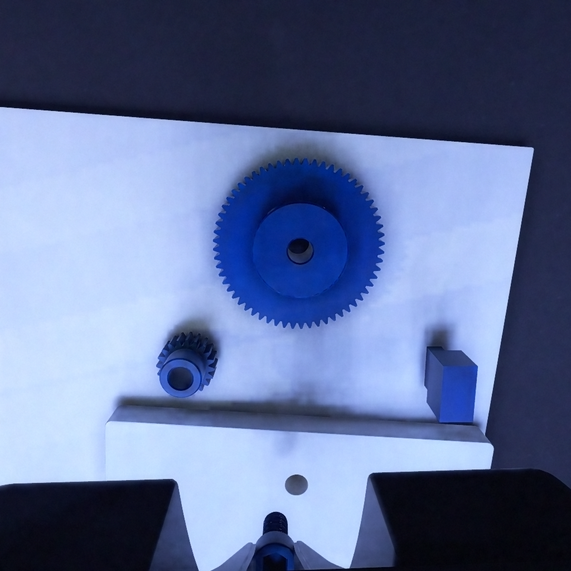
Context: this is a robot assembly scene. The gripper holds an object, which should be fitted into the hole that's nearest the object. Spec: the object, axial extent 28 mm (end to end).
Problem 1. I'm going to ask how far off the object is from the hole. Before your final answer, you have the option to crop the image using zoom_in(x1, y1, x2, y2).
zoom_in(190, 401, 360, 571)
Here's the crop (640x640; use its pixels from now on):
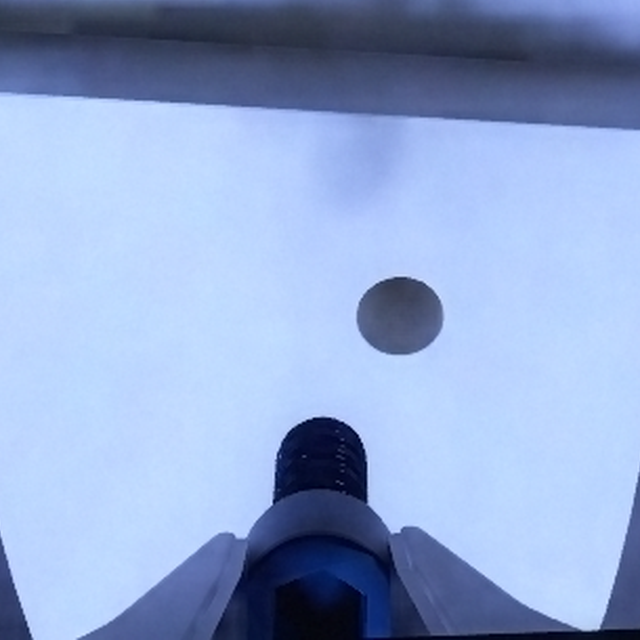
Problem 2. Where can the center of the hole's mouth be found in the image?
(400, 316)
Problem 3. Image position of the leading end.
(321, 459)
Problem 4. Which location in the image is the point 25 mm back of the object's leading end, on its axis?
(318, 599)
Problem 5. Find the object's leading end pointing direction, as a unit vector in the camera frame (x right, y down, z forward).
[-0.01, 0.05, 1.00]
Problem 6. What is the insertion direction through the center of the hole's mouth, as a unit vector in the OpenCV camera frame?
[-0.01, -0.21, 0.98]
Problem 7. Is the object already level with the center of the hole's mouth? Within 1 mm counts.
no
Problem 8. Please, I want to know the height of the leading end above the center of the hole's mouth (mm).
28.6 mm
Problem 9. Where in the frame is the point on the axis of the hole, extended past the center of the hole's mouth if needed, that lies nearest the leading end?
(411, 509)
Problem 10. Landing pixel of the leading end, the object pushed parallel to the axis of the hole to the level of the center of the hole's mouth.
(323, 273)
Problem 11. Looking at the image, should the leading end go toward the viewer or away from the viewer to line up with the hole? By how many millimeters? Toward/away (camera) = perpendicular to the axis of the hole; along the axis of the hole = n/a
away, 5.3 mm
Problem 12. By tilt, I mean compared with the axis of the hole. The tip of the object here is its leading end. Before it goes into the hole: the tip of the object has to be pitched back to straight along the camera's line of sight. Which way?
Toward the lens
